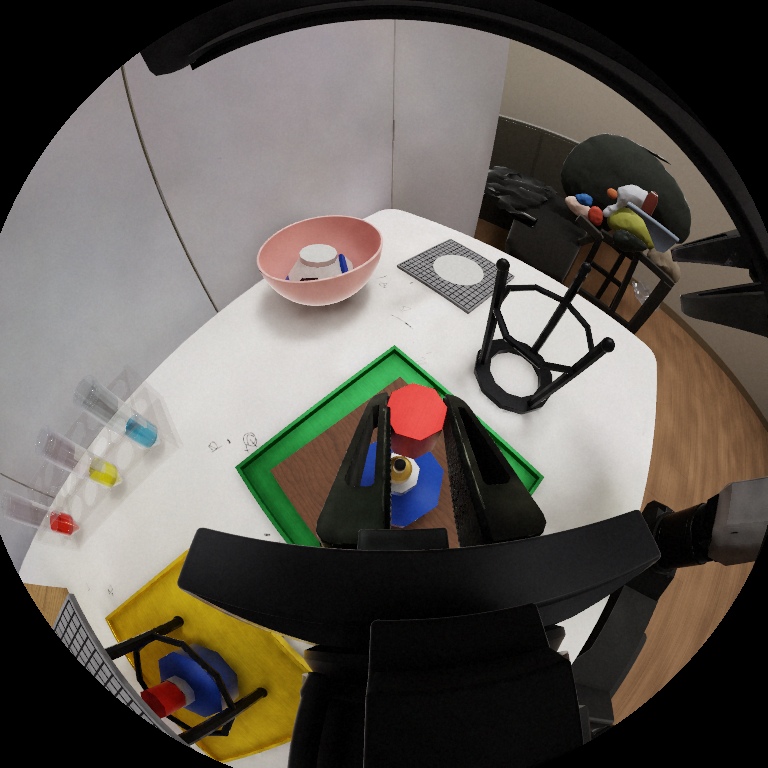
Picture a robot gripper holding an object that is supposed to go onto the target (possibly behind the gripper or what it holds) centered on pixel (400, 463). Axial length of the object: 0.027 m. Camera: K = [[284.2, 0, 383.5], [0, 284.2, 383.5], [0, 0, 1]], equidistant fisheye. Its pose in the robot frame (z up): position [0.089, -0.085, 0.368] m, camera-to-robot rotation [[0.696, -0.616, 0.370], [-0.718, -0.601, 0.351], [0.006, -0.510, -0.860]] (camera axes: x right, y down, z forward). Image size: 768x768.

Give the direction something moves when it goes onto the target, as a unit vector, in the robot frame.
[0.00, 0.00, -1.00]

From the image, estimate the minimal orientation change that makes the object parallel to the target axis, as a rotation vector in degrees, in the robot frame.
[1, 1, 0]

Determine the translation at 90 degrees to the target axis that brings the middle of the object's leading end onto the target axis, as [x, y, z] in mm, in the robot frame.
[-8.3, -2.7, 0.0]

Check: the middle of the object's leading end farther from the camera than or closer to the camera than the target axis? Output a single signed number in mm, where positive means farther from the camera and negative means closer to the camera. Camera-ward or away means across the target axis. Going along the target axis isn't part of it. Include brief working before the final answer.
Bottom at (411, 434), target at (400, 463)
Gap along the axis ≈ 27.2 mm
Pushed straight on, it lands at (406, 450)
Its miss has a component of 14.3 px farther from the camera
Scale that way ≈ 1.68 px/mm
Offset = 14.3 / 1.68 = 8.5 mm
Final answer: 8.5

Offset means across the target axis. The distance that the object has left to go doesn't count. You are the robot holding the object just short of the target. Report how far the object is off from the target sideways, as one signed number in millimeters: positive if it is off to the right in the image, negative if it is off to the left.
+1.7 mm

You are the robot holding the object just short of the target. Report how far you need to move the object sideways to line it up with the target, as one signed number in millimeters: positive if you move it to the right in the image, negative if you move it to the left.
-1.7 mm

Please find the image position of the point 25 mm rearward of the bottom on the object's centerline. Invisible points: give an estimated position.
(415, 412)

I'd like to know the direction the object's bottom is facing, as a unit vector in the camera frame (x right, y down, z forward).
[0.01, 0.51, 0.86]

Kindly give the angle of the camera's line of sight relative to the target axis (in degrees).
15°
